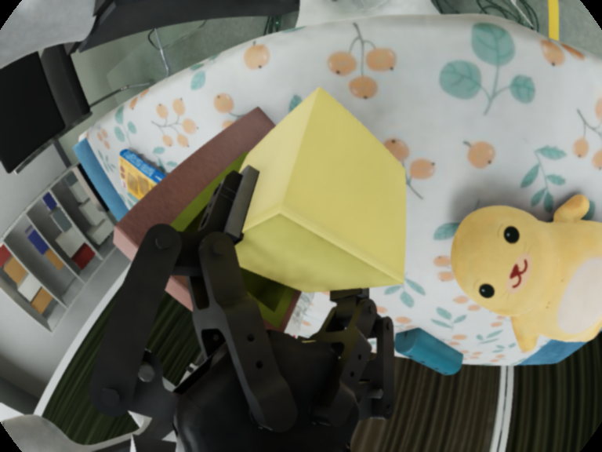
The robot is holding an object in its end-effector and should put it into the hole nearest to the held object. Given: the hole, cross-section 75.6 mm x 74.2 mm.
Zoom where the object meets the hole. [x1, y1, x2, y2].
[80, 50, 410, 380]
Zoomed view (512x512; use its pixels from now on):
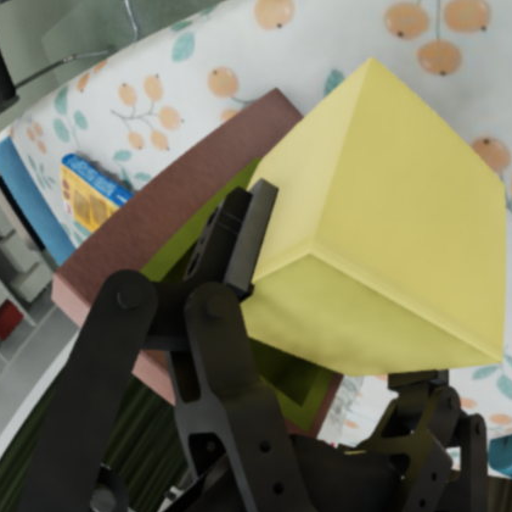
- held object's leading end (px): (301, 269)
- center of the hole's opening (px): (276, 284)
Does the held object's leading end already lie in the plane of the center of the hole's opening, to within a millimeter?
no
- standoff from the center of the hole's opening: 14 mm
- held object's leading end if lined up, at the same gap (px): (296, 274)
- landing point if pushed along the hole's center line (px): (282, 278)
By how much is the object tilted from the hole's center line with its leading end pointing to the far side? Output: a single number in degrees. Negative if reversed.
6.0
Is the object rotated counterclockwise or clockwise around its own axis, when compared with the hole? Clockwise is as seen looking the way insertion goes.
counterclockwise
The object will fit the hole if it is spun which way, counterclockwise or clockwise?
clockwise
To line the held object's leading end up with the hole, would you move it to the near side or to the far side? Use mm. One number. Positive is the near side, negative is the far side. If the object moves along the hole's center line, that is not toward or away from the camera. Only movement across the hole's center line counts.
4
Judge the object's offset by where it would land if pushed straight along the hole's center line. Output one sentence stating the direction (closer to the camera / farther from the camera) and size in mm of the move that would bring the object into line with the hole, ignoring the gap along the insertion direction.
Move it 4 mm closer to the camera.
